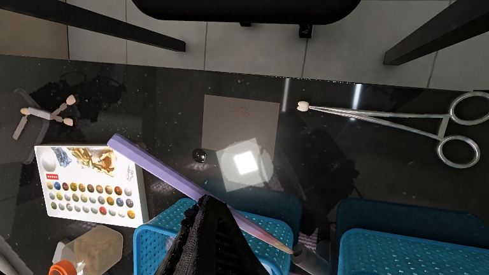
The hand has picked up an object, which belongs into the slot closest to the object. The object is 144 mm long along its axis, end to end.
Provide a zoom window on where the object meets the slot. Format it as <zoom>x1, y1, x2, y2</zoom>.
<zoom>230, 175, 330, 275</zoom>
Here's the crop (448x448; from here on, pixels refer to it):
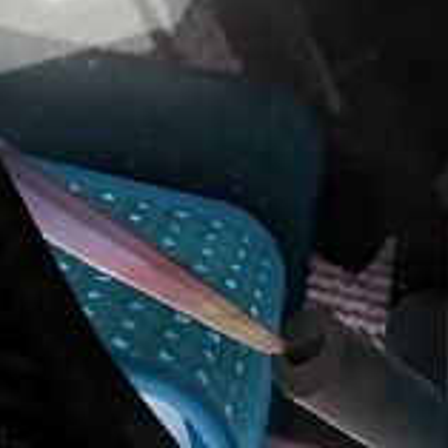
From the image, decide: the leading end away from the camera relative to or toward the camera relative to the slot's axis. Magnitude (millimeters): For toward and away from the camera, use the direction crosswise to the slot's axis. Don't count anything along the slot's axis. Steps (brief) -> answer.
Leading end at [279, 350], slot at [306, 352]
Gap along the axis ≈ 1.6 mm
Pushed straight in, it lands at [285, 354]
Its miss has a component of 17.2 px away from the camera
Scale that way ≈ 4.93 px/mm
Offset = 17.2 / 4.93 = 3.5 mm
Answer: 3.5 mm away
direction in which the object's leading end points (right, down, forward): [0.70, 0.58, 0.42]
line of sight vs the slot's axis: 42 degrees
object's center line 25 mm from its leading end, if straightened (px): [179, 285]
